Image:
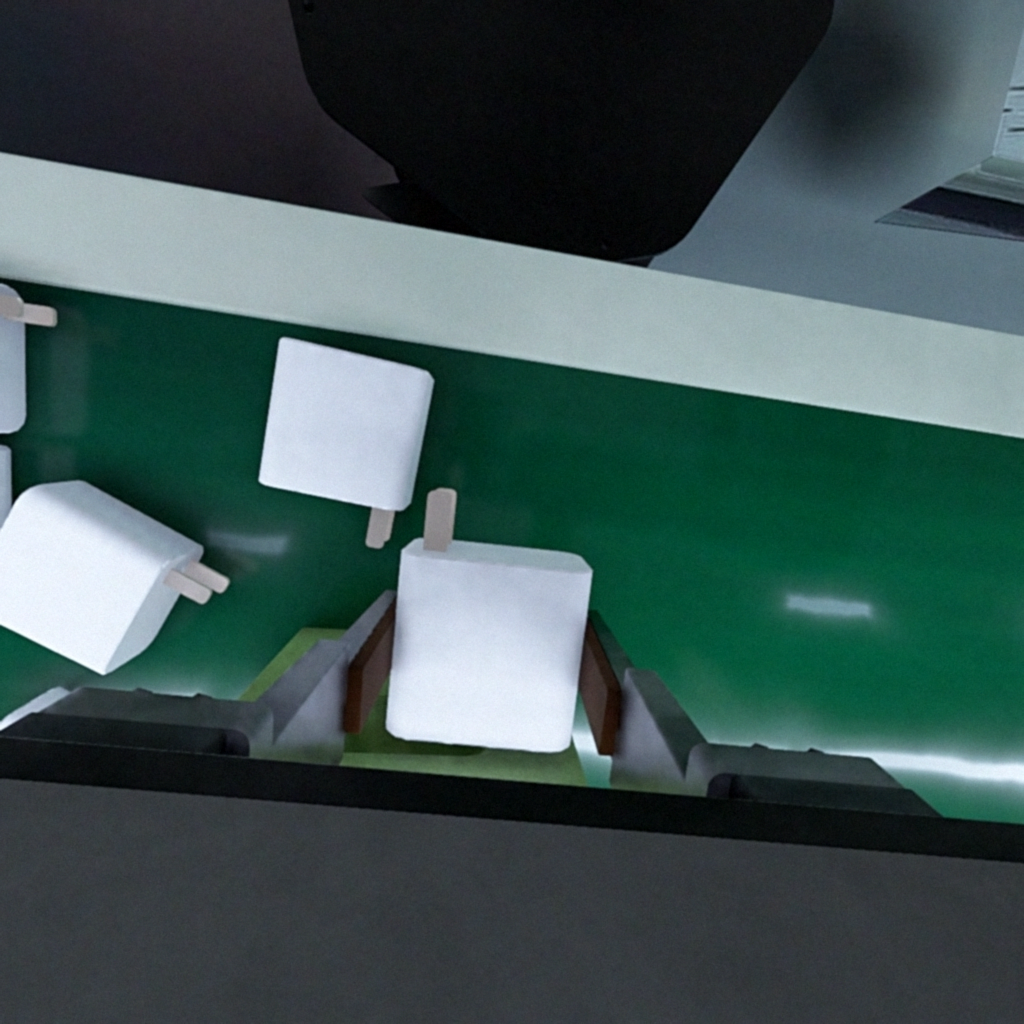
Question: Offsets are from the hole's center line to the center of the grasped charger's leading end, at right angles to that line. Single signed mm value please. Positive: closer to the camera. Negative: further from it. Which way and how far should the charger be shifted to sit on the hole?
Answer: -3
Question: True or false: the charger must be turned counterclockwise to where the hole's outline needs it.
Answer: True
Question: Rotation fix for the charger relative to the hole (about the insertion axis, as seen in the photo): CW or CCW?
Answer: CCW
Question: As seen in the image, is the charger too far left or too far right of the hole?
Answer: Too far right
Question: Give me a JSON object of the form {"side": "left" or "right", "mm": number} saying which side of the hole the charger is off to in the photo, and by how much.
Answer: {"side": "right", "mm": 23}
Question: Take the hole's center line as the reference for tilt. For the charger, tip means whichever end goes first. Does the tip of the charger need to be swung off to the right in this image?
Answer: Yes.
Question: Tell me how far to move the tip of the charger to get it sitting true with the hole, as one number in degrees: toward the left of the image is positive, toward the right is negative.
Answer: -1.9°
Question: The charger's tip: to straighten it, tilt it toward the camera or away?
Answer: Away, by 2.7°.
